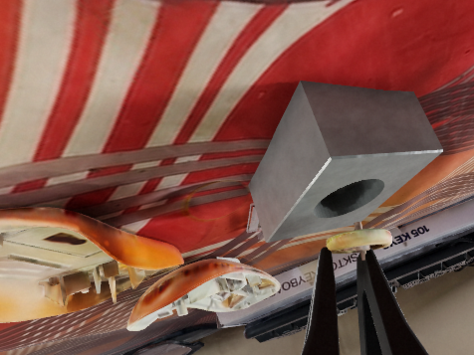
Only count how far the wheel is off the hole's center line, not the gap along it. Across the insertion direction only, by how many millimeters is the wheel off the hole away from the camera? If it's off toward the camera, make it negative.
+8.7 mm

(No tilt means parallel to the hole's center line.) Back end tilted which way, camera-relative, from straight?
Away from the camera.

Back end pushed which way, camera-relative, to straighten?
Toward the camera.

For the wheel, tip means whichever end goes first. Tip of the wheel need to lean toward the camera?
No

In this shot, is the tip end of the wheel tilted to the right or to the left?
It's tilted to the right.

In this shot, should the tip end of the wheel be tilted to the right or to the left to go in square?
It should be tilted to the left.

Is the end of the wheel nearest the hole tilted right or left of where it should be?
right
